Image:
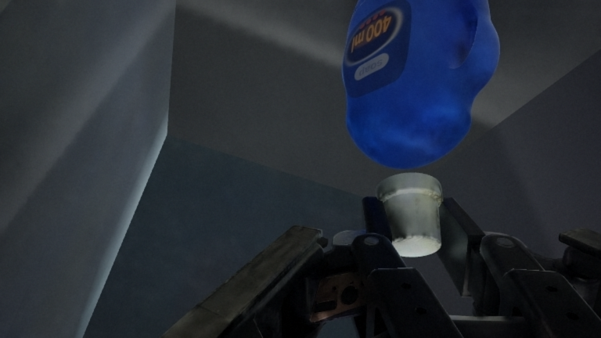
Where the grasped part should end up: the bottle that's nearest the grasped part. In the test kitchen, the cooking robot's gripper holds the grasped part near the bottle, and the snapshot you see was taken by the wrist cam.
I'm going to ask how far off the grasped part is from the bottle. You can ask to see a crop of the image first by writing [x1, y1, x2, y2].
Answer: [330, 110, 500, 280]
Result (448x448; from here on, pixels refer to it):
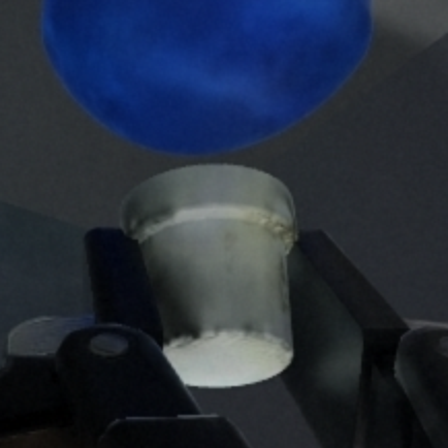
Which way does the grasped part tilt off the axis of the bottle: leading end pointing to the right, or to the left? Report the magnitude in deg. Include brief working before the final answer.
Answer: Leading end at x=204, y=208
20 mm back along its center line: x=217, y=330
If it were straight, that would be at x=200, y=331
The difference has a component of 17.4 px to the right
At about 7.33 px/mm, that's 17.4 / 7.33 = 2.4 mm
Its tail end leans asin(2.4 / 20) = 7° that way, so its leading end points to the left
=> 7° left
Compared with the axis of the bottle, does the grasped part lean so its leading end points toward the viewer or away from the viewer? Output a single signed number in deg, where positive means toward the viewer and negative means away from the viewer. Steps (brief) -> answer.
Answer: If it were straight, the grasped part would be seen about 61° from end-on
It's seen about 60° from end-on
Its tail end leans 61 - 60 = 1° toward the viewer, so its leading end points away from the viewer
=> -1
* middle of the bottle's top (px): x=208, y=131
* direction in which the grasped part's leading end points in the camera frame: [0.05, -0.83, 0.55]
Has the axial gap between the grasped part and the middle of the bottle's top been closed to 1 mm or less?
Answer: no
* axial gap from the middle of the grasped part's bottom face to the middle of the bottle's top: 13.7 mm
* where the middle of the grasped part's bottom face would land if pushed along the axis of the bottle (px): x=206, y=132
